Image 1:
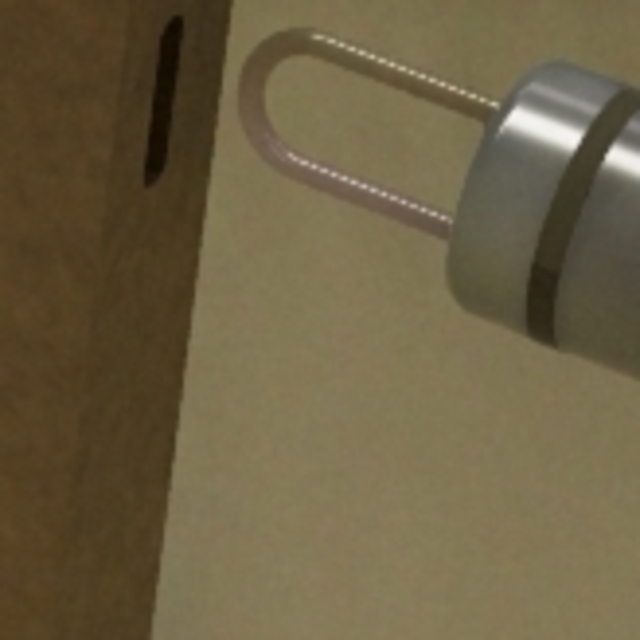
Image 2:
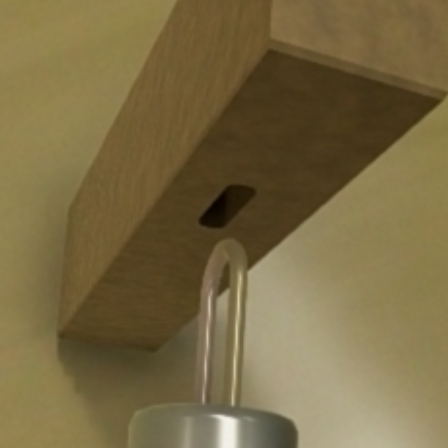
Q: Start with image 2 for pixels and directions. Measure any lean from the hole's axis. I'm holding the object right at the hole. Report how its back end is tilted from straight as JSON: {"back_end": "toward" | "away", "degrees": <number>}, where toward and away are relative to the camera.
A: {"back_end": "away", "degrees": 5}
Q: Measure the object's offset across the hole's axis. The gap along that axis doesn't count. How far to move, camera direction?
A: 4 mm away from the camera.
